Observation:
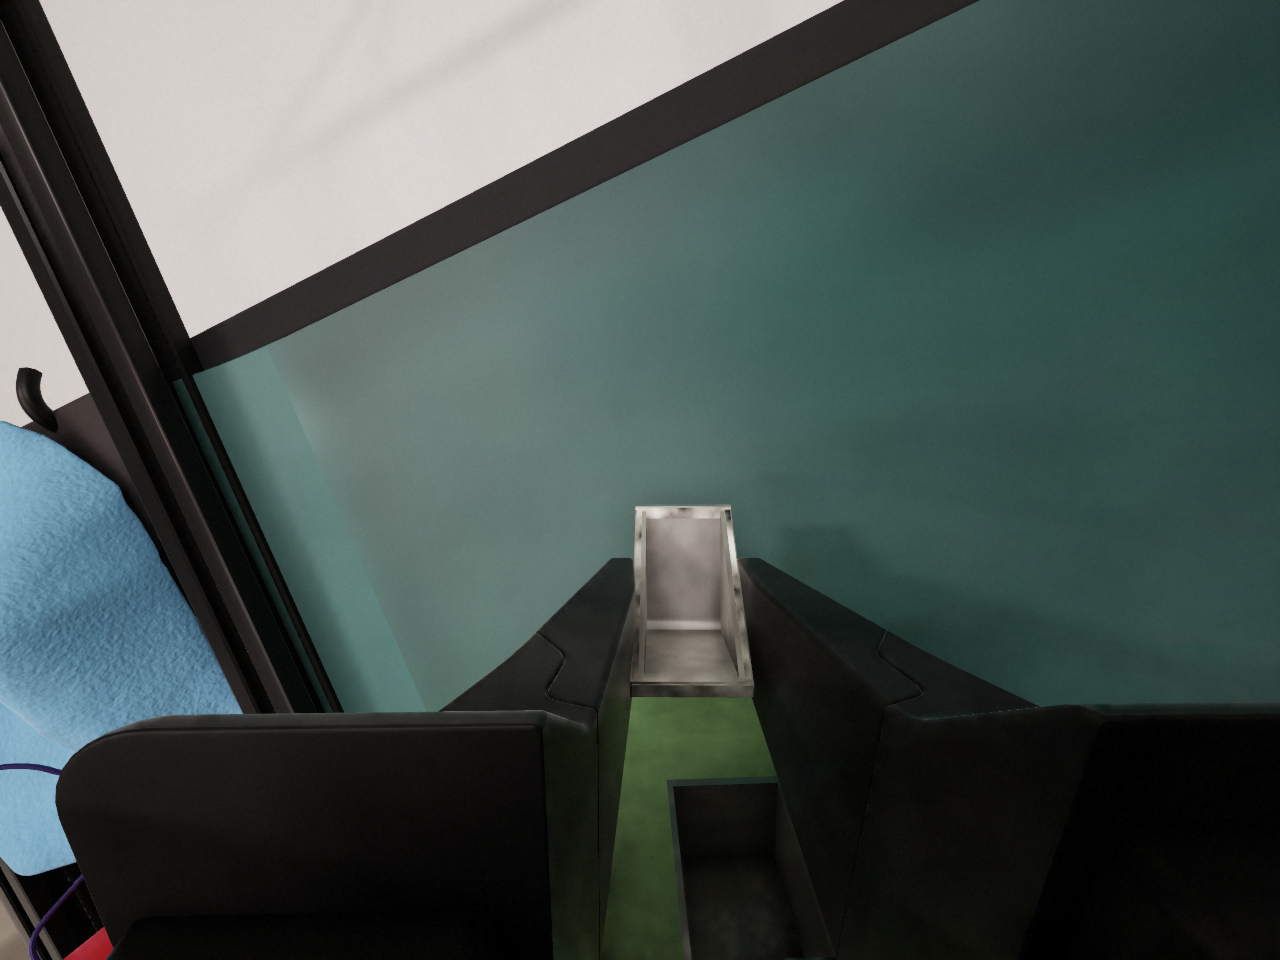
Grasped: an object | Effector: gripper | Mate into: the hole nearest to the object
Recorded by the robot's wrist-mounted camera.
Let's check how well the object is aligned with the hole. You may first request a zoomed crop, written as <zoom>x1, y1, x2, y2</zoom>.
<zoom>400, 320, 1040, 960</zoom>
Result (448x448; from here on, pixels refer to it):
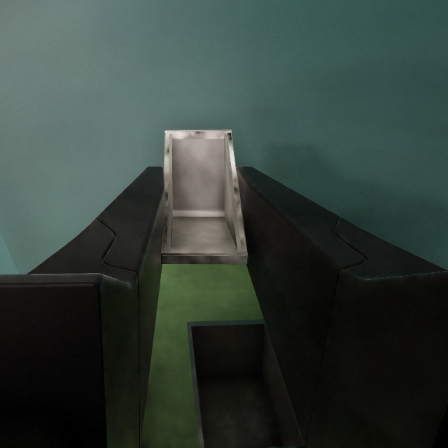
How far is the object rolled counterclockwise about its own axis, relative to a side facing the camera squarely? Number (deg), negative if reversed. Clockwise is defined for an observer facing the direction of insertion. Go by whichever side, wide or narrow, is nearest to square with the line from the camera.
3
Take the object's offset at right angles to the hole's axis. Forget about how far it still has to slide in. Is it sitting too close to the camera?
No
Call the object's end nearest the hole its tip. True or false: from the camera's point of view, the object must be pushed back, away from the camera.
False
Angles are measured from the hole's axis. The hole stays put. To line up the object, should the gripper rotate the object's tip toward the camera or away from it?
Rotate the tip 12° away from the camera.
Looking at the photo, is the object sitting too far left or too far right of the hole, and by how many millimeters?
Too far left, 9.3 mm
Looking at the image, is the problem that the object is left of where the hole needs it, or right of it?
It's left of it.
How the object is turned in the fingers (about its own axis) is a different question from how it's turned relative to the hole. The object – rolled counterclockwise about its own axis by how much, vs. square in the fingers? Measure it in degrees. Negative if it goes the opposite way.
-4
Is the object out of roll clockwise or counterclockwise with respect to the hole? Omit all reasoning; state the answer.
Clockwise
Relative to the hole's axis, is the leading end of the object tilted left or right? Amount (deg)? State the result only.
1° right
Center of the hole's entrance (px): (239, 376)
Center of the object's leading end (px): (200, 242)
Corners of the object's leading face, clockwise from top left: (165, 224), (230, 225), (248, 266), (161, 266)
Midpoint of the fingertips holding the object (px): (192, 185)
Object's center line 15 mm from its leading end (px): (200, 182)
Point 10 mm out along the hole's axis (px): (240, 338)
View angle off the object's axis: 72°
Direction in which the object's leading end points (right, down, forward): [0.01, 1.00, 0.01]
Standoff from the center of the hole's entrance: 24.1 mm
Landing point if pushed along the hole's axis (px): (201, 325)
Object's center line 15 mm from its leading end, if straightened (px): (200, 186)
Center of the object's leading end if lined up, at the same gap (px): (241, 282)
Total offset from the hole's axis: 17.7 mm
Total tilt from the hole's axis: 12°
